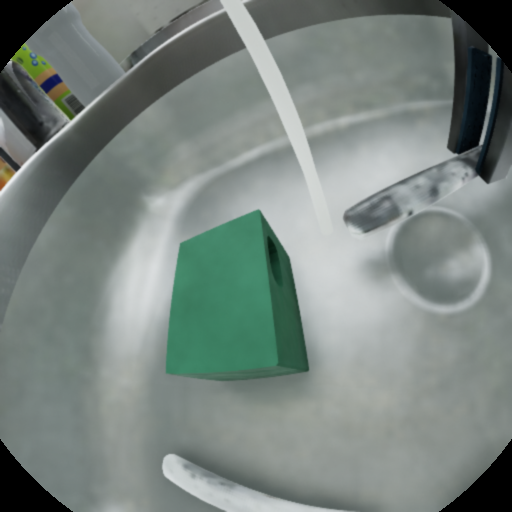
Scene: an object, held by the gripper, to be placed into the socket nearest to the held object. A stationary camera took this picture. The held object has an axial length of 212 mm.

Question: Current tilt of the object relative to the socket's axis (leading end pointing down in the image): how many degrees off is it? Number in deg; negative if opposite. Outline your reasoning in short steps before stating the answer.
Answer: Leading end at (347, 227)
50 mm back along its center line: (440, 180)
If it were straight, that would be at (443, 193)
The difference has a component of 13.5 px up in the image
At about 2.31 px/mm, that's 13.5 / 2.31 = 5.8 mm
Its rear end leans asin(5.8 / 50) = 7° that way, so its leading end points down in the image
So: +7

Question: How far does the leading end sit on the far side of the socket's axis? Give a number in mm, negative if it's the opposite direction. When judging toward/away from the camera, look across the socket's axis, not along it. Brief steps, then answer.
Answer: Leading end at (347, 227), socket at (275, 261)
Gap along the axis ≈ 30.7 mm
Pushed straight in, it lands at (278, 250)
Its miss has a component of 6.2 px farther from the camera
Scale that way ≈ 0.55 px/mm
Offset = 6.2 / 0.55 = 11.3 mm
So: +11.3

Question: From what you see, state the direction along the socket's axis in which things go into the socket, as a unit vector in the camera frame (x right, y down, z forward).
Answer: [-0.90, 0.31, 0.31]

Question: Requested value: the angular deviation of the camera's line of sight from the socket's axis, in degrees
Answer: 76 degrees

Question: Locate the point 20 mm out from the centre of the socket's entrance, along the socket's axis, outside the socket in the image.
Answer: (326, 243)

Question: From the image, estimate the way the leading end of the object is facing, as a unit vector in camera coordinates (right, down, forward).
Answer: [-0.85, 0.42, 0.33]

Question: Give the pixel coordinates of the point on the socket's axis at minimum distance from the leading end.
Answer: (354, 234)
